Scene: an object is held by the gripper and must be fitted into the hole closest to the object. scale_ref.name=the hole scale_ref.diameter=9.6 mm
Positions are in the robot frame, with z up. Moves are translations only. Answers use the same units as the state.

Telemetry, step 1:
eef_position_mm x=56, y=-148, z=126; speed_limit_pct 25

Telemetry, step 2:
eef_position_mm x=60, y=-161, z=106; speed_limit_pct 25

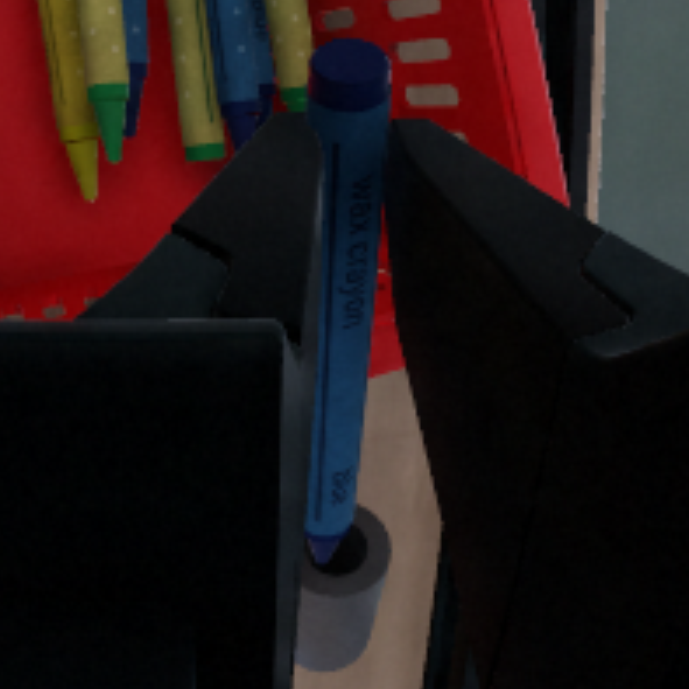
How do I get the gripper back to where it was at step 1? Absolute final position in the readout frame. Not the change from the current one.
x=56, y=-148, z=126
